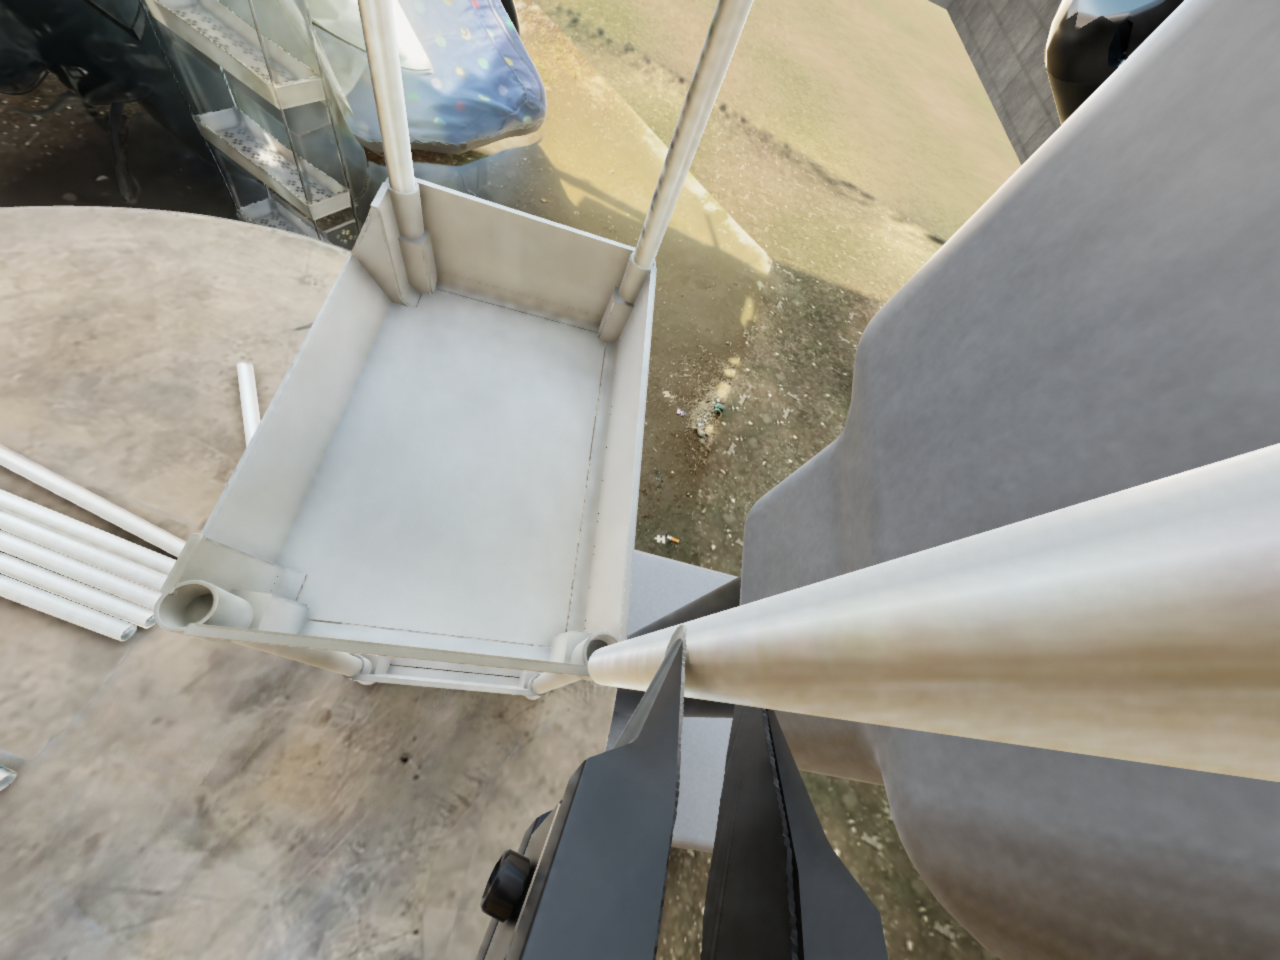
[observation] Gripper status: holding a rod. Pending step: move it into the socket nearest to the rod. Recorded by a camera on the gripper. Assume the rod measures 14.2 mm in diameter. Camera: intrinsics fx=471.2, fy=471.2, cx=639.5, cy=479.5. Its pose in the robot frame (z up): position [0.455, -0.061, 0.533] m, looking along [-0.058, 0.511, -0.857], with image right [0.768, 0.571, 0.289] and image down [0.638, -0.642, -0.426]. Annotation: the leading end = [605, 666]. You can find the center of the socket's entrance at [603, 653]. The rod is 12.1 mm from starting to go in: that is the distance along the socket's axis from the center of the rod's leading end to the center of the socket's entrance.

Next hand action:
Tilt the rod's tail end 3° right and 4° up in the image, pivoting on its leading end. Move the rod 2 mm right and 6 mm up in the image. Then guide it straight in.

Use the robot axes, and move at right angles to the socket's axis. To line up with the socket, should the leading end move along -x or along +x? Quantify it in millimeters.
-x, 2 mm

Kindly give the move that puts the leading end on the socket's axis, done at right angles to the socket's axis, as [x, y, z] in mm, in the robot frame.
[-2.1, 6.2, 0.0]

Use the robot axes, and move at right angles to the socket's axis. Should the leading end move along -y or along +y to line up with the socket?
+y

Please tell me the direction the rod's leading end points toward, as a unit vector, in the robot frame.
[0.00, 0.09, -1.00]

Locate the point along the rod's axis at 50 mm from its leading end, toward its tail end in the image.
[632, 663]

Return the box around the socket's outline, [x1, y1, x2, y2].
[586, 634, 620, 671]

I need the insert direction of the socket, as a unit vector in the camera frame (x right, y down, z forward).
[-0.29, 0.43, 0.86]

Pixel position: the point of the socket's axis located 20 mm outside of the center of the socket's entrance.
[615, 647]

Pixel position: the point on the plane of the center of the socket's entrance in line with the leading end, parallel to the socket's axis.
[598, 668]
